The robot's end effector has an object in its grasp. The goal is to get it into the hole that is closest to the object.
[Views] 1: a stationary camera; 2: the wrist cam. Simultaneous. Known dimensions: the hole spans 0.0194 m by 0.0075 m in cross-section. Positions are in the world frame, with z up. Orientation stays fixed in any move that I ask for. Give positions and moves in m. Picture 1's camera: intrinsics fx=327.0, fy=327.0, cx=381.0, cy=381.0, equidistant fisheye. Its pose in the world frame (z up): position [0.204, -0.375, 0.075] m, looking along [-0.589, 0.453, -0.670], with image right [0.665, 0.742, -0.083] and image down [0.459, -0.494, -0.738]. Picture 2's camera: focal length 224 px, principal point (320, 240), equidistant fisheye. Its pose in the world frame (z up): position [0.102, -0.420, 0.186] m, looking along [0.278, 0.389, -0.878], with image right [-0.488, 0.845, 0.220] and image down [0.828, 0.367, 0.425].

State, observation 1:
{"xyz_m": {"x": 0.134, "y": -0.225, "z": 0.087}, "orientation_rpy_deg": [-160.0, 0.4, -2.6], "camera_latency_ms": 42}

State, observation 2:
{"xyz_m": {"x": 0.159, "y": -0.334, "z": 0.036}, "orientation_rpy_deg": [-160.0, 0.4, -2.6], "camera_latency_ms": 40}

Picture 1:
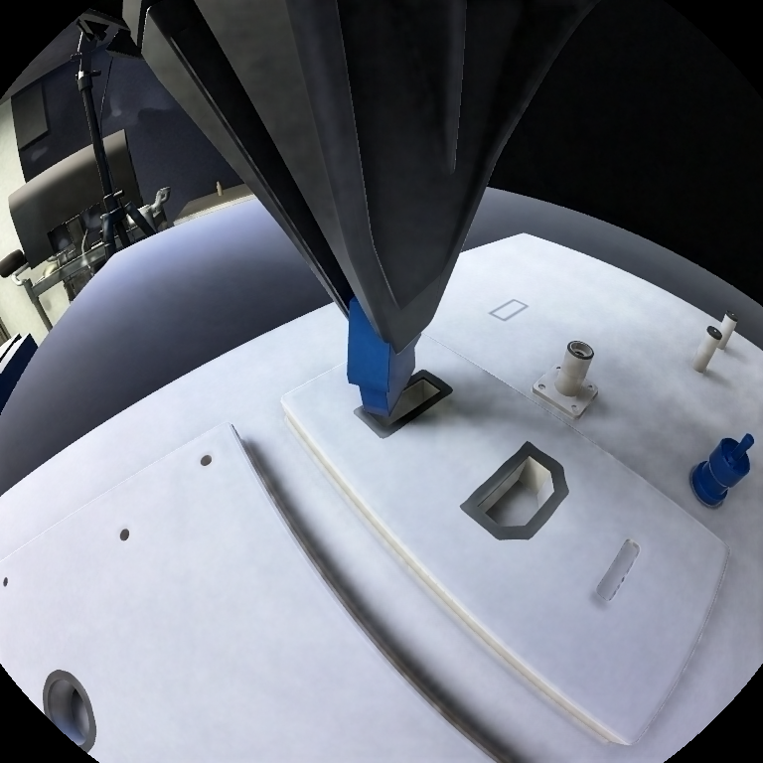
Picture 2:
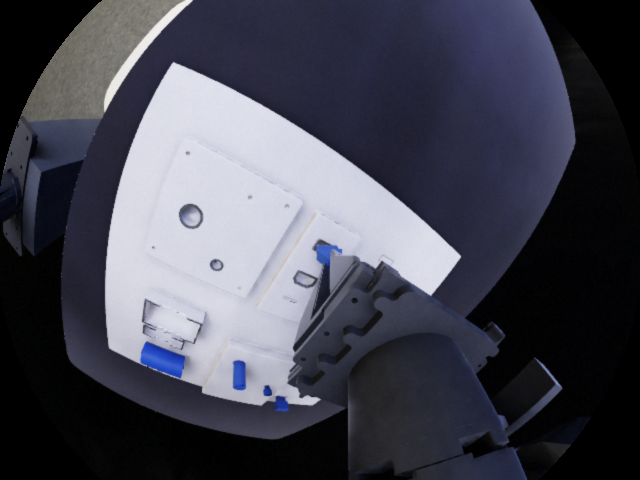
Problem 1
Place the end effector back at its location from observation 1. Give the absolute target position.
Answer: {"x": 0.134, "y": -0.225, "z": 0.087}
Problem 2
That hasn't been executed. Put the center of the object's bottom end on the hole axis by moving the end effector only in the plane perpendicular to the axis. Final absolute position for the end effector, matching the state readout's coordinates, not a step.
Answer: {"x": 0.161, "y": -0.332, "z": 0.036}
